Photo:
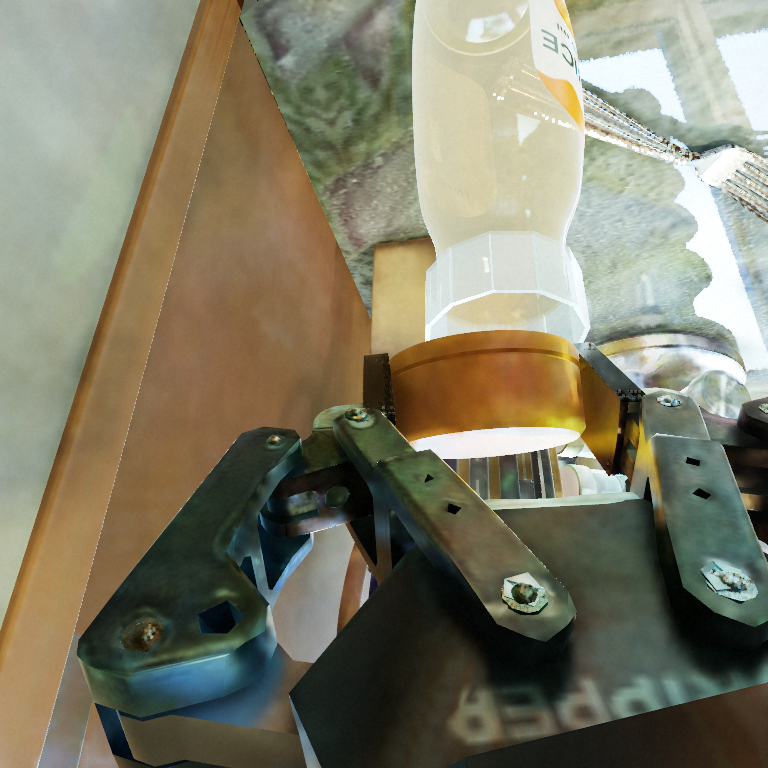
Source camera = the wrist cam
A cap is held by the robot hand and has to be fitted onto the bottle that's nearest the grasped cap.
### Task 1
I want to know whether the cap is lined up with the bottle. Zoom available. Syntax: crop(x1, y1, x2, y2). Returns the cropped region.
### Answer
crop(330, 160, 710, 540)
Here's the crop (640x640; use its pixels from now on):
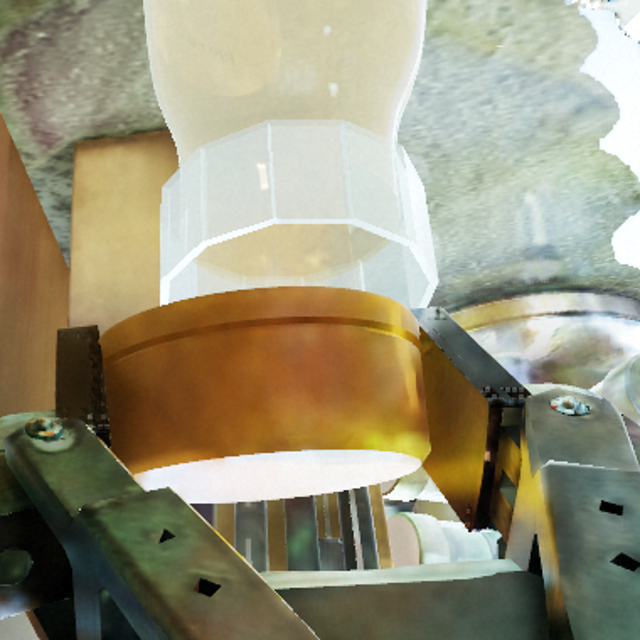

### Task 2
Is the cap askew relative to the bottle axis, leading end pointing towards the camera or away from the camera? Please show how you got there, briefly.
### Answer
If it were straight, the cap would be seen about 60° from end-on
It's seen about 73° from end-on
Its rear end leans 73 - 60 = 13° away from the camera, so its leading end points towards the camera
=> towards

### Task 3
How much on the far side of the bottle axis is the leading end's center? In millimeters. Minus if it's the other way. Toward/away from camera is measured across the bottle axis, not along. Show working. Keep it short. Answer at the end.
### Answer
Leading end at (249, 341), bottle at (293, 301)
Gap along the axis ≈ 9.7 mm
Pushed straight on, it lands at (247, 293)
Its miss has a component of 11.8 px towards the camera
Scale that way ≈ 3.11 px/mm
Offset = 11.8 / 3.11 = 3.8 mm
=> -3.8

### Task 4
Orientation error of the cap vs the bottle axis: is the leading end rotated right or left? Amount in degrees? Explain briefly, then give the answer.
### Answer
Leading end at (249, 341)
20 mm back along its center line: (261, 458)
If it were straight, that would be at (255, 450)
The difference has a component of 4.3 px right
At about 6.29 px/mm, that's 4.3 / 6.29 = 0.7 mm
Its rear end leans asin(0.7 / 20) = 2° that way, so its leading end points left
=> left, 2 degrees
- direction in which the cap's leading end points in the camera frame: [-0.05, -0.96, 0.28]
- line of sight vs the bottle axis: 57 degrees
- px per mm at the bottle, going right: 5.8
